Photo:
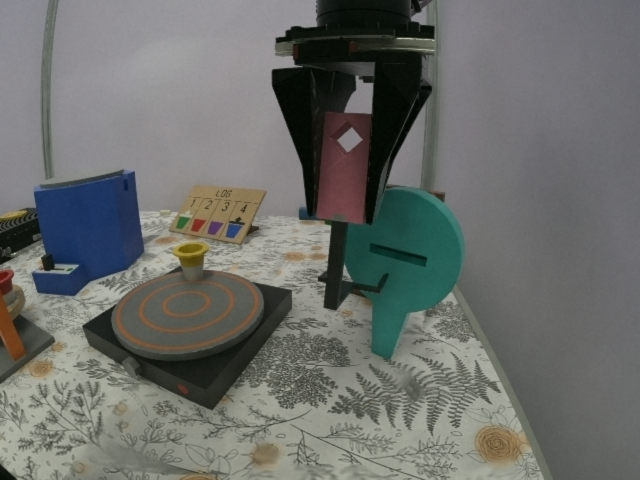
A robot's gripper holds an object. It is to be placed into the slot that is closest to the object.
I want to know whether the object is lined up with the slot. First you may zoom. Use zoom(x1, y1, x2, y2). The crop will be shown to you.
zoom(270, 160, 520, 410)
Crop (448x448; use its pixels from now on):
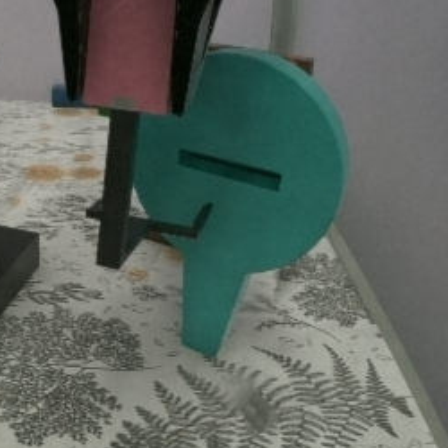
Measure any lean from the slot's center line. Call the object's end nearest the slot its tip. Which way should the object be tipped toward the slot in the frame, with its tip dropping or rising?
rising
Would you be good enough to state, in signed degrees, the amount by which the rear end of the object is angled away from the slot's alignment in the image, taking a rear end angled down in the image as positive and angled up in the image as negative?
-7°
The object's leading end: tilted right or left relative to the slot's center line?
Left
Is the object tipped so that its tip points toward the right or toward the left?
Its tip points toward the left.
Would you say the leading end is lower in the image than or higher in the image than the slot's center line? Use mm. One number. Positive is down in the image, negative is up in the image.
11.1
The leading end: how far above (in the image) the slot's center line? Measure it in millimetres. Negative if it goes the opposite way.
-11.1
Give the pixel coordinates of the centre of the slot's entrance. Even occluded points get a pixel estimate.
[228, 169]
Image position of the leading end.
[163, 198]
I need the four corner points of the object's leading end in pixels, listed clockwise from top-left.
[116, 185], [212, 203], [211, 210], [115, 192]
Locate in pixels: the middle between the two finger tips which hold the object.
[135, 89]
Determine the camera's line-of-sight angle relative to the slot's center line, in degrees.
27°
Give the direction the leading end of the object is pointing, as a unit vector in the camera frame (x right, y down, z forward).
[0.35, -0.17, 0.92]
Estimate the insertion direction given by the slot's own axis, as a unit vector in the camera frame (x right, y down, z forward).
[0.56, -0.26, 0.79]
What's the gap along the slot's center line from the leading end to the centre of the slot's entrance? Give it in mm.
22.2 mm
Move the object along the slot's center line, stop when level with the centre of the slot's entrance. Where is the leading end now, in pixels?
[183, 182]
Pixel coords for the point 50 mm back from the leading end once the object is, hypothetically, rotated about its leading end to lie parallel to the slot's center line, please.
[103, 243]
